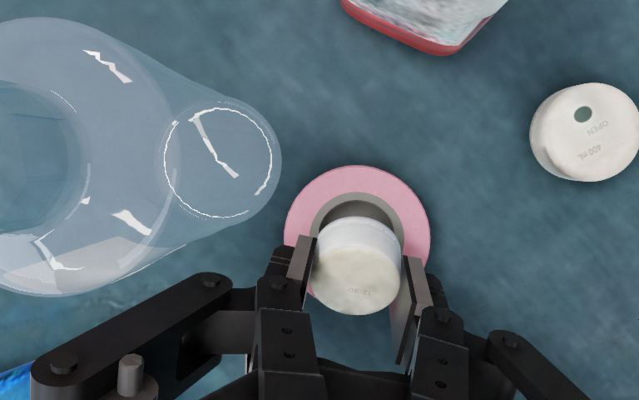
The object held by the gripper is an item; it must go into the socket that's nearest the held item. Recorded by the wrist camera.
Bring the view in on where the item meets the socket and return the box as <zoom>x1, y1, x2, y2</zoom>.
<zoom>260, 190, 400, 330</zoom>
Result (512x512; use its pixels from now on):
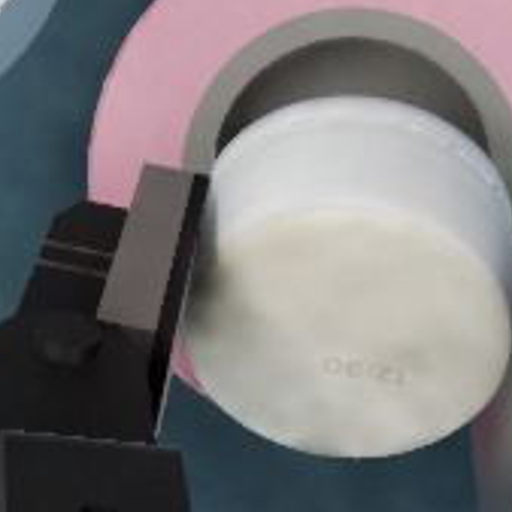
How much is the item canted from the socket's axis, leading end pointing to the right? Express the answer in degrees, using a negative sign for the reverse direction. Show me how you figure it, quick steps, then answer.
Leading end at (355, 222)
10 mm back along its center line: (350, 287)
If it were straight, that would be at (357, 240)
The difference has a component of 6.4 px to the left
At about 10.42 px/mm, that's 6.4 / 10.42 = 0.6 mm
Its back end leans asin(0.6 / 10) = 3° that way, so its leading end points to the right
So: 3
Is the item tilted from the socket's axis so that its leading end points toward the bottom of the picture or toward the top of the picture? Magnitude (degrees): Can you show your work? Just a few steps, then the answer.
Leading end at (355, 222)
10 mm back along its center line: (350, 287)
If it were straight, that would be at (357, 240)
The difference has a component of 50.0 px toward the bottom of the picture
At about 10.33 px/mm, that's 50.0 / 10.33 = 4.8 mm
Its back end leans asin(4.8 / 10) = 29° that way, so its leading end points toward the top of the picture
So: 29° up
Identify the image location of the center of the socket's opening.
(353, 180)
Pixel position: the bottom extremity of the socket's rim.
(352, 322)
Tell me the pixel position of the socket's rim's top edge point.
(353, 36)
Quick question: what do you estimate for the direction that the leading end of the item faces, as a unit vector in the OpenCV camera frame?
[0.11, -0.55, 0.83]
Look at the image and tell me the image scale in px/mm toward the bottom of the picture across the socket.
8.6
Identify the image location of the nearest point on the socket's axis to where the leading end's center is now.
(357, 227)
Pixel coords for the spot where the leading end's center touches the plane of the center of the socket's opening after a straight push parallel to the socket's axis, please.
(351, 176)
